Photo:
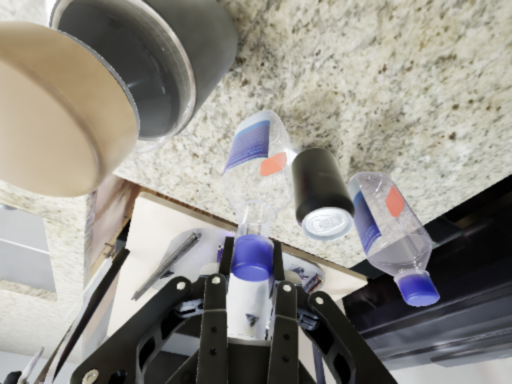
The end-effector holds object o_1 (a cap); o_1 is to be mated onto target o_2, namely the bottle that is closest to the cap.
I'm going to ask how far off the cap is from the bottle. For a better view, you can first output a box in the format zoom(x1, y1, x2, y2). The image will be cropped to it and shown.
zoom(200, 210, 300, 310)
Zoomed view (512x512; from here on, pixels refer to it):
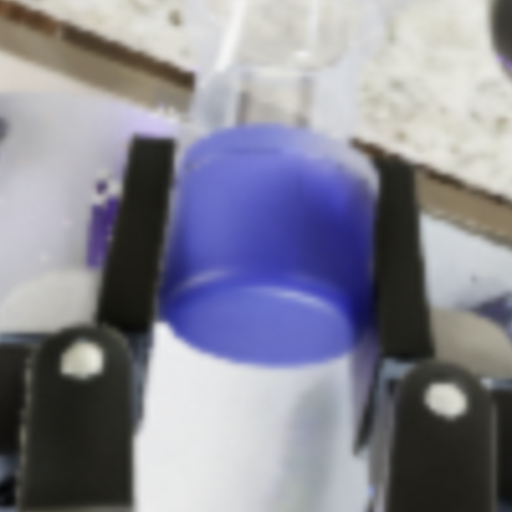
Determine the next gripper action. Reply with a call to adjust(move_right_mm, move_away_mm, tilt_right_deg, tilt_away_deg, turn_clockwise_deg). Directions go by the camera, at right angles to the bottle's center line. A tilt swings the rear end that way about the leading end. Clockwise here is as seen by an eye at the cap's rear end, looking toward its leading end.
adjust(-1.3, -7.1, 0, -5, 0)
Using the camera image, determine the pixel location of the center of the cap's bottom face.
x=277, y=179
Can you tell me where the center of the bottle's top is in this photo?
x=274, y=116
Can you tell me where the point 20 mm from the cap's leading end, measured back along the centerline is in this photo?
x=265, y=307
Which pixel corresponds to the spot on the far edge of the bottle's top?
x=270, y=166
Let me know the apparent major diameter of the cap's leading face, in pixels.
203 px
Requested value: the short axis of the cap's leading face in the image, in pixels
105 px
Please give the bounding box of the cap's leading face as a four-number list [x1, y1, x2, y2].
[176, 122, 378, 228]
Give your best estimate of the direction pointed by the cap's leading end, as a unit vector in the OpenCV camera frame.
[0.08, -0.72, 0.69]
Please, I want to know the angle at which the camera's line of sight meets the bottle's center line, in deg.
52 degrees
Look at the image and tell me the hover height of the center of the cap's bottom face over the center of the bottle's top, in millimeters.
6.2 mm
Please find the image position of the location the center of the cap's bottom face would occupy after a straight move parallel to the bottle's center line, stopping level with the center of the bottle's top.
x=280, y=145
